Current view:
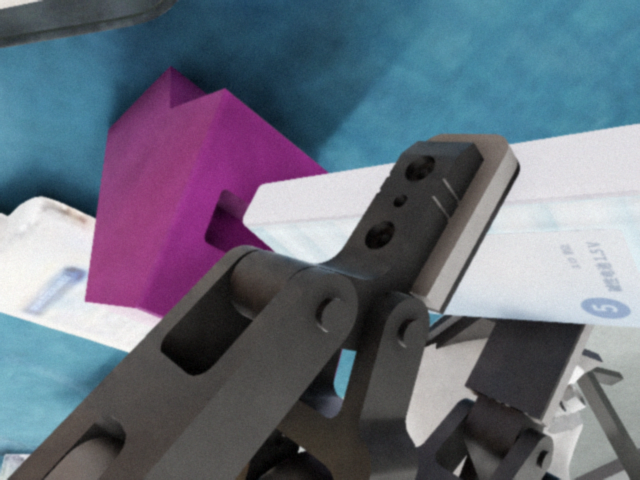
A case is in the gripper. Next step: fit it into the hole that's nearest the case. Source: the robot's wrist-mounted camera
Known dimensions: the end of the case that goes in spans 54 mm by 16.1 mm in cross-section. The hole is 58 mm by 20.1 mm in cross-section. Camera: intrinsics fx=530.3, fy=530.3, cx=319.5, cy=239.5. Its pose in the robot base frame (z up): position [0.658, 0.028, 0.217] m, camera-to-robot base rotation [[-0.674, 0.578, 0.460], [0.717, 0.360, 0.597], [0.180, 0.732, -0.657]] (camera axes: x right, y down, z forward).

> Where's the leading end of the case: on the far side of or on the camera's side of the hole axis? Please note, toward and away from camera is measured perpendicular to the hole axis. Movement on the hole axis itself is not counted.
Camera's side

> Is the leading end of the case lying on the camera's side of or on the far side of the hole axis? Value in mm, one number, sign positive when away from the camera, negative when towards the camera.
-3.8

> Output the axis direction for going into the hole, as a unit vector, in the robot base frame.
[0.82, -0.10, -0.56]

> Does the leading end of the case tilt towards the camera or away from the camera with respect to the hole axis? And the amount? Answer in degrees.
1° towards

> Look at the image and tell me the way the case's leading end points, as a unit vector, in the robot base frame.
[0.82, -0.11, -0.56]

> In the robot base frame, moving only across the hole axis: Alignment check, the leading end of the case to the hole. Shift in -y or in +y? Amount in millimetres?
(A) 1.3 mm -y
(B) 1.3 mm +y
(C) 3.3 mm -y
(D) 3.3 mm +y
D

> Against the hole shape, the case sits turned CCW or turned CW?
CW

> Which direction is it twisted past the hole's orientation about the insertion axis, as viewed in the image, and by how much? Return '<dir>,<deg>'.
clockwise,9

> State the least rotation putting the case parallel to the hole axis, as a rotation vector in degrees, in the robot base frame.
[0, 0, 1]

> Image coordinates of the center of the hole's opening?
(273, 249)

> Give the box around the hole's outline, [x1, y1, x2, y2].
[202, 187, 329, 302]

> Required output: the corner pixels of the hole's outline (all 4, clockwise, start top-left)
(223, 187), (329, 256), (315, 302), (202, 240)

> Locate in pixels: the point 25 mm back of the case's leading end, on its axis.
(358, 248)

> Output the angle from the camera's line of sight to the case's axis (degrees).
45

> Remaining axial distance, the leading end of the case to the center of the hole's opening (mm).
18.4 mm

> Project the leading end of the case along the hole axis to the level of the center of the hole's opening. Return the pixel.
(265, 250)

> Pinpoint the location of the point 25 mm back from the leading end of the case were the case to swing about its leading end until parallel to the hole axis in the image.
(357, 248)
